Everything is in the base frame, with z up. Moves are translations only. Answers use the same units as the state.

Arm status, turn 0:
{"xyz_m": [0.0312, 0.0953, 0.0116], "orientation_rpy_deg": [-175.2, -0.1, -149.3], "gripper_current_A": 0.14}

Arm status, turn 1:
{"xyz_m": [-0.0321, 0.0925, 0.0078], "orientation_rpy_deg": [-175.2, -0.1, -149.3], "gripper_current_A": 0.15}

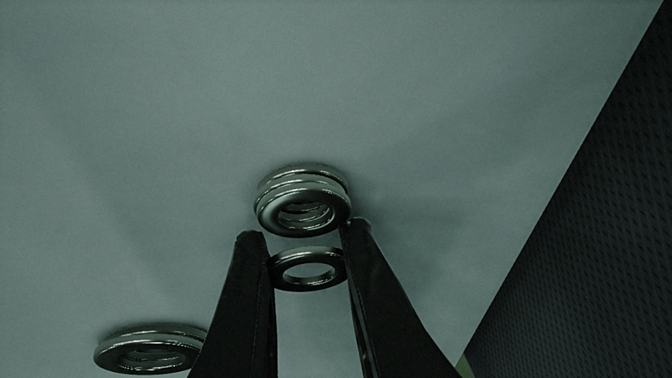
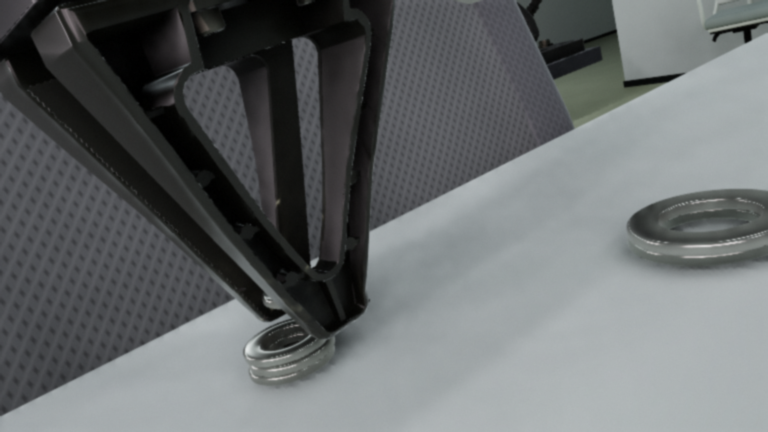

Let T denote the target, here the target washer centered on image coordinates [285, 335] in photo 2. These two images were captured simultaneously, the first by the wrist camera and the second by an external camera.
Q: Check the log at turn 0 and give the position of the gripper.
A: [0.0312, 0.0953, 0.0116]
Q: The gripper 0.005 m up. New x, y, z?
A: [-0.0321, 0.0925, 0.0128]
